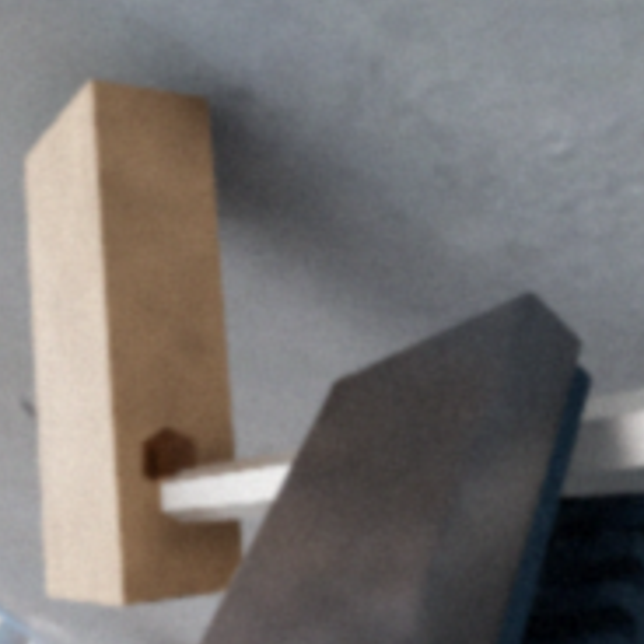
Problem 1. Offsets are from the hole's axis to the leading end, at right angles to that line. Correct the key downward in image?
No
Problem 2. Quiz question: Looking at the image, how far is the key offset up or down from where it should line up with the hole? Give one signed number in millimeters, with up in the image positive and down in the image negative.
-6 mm
